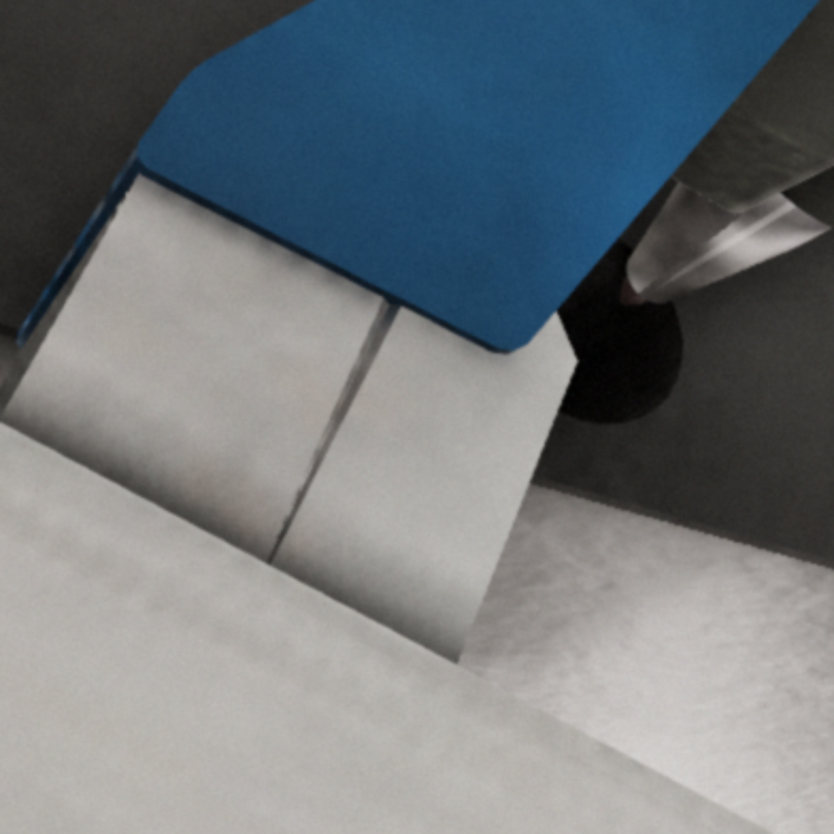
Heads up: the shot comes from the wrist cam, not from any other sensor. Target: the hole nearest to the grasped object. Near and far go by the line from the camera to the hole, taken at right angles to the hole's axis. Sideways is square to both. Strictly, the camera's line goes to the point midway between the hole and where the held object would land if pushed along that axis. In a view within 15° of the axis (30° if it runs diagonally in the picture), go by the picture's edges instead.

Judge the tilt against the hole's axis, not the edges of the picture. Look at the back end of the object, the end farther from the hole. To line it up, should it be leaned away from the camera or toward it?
Toward it
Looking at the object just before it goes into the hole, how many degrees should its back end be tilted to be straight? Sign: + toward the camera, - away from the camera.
+3°
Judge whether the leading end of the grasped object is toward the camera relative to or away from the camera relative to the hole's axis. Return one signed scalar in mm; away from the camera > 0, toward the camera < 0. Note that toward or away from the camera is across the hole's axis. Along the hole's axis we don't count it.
2.9
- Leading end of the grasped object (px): (623, 301)
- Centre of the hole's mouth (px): (585, 318)
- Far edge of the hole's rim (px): (649, 264)
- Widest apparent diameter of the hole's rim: 228 px
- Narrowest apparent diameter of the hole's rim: 172 px
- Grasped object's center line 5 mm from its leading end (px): (670, 261)
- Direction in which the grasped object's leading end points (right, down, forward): [-0.44, 0.47, 0.77]
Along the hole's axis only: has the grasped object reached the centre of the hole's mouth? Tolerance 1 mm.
Yes
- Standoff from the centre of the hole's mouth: 0.3 mm
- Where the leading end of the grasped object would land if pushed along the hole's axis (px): (620, 303)
